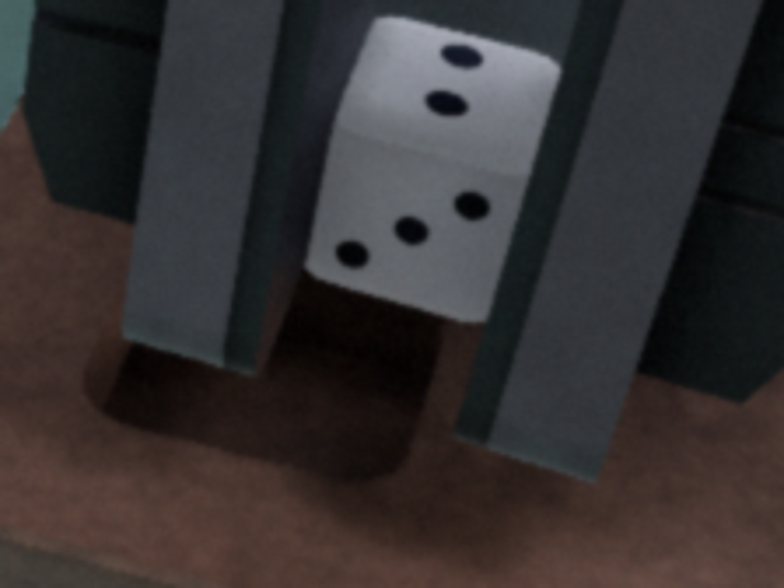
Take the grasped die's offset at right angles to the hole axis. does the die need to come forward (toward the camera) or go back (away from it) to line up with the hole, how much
forward, 2.6 mm
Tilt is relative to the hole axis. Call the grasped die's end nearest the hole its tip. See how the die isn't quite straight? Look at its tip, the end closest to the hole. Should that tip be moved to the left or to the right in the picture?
Right
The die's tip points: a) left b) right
a
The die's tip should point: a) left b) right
b
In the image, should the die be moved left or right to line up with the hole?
Left
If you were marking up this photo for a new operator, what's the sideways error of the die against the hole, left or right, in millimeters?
Right, 6.8 mm
